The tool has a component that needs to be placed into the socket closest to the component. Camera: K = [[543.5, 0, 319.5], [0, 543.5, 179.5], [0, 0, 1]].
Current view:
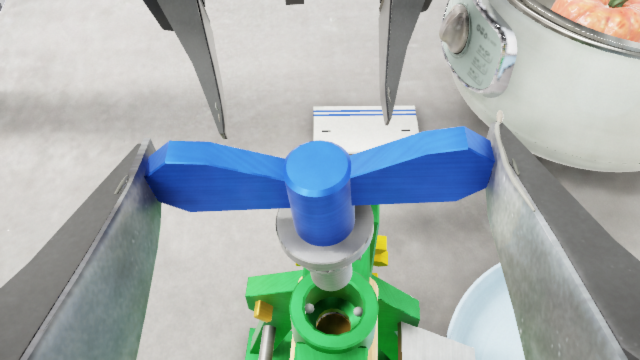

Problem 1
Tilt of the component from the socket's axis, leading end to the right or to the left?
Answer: Right
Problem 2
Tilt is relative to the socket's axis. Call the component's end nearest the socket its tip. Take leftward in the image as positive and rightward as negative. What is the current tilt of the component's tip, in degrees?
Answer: -3.9°
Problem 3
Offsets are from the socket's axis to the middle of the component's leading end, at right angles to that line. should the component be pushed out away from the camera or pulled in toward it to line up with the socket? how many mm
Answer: pushed out away from the camera, 3.5 mm
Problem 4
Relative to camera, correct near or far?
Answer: Far
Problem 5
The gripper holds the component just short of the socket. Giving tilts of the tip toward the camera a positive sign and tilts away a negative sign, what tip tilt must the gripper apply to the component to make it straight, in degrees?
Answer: +1.7°
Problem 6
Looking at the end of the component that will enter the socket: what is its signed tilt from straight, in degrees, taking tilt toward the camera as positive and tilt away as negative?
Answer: -1.7°
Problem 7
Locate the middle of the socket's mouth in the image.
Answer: (333, 305)
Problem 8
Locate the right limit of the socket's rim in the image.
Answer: (363, 306)
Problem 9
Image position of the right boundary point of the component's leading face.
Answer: (352, 273)
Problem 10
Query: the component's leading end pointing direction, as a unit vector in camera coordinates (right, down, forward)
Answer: [0.08, 0.58, 0.81]
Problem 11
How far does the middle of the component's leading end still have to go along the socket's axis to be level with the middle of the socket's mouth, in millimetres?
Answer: 29.4 mm
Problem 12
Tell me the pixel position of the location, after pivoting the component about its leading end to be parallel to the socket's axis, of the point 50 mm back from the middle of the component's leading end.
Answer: (334, 166)
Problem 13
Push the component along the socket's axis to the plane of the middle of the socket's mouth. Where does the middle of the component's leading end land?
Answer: (330, 315)
